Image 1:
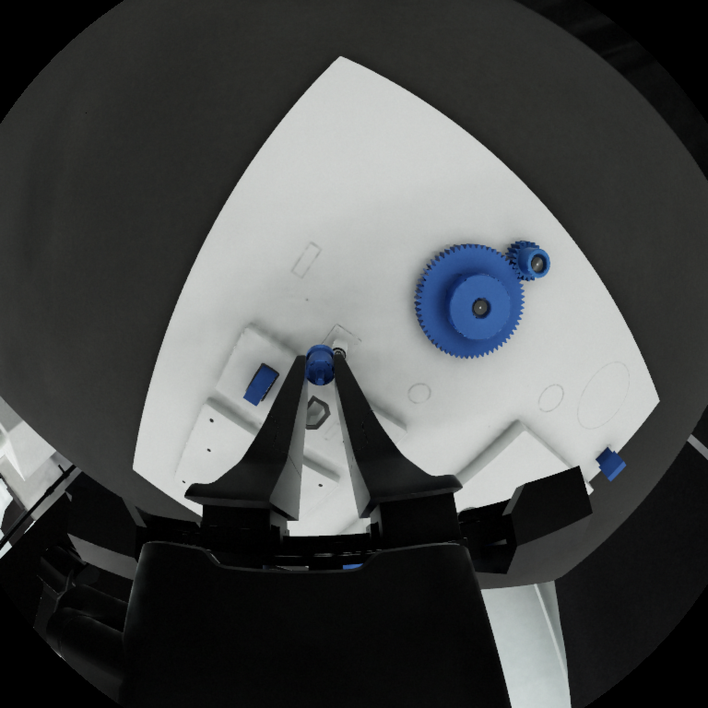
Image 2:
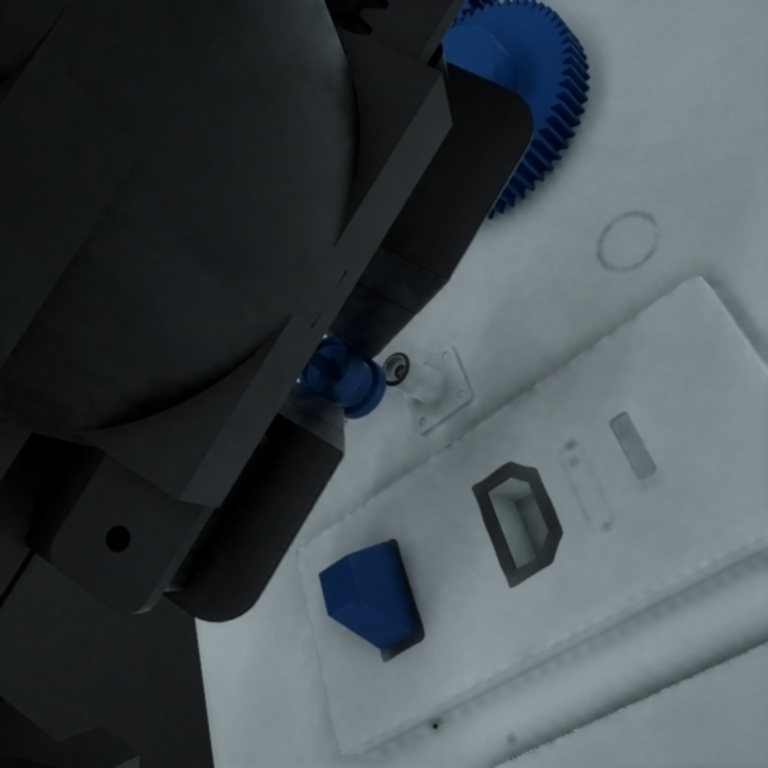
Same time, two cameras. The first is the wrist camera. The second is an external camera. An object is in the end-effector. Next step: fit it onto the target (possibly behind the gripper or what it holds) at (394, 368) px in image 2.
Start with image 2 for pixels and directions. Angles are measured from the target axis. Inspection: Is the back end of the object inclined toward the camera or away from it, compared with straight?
The back end is inclined 7° toward the camera.
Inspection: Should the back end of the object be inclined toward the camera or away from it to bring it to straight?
The back end should be inclined 7° away from the camera.
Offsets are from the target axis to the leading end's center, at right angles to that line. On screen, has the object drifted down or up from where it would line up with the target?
Down
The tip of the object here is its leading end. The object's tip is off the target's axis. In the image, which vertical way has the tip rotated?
Down
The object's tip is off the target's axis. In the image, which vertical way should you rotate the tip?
Up
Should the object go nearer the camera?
Yes
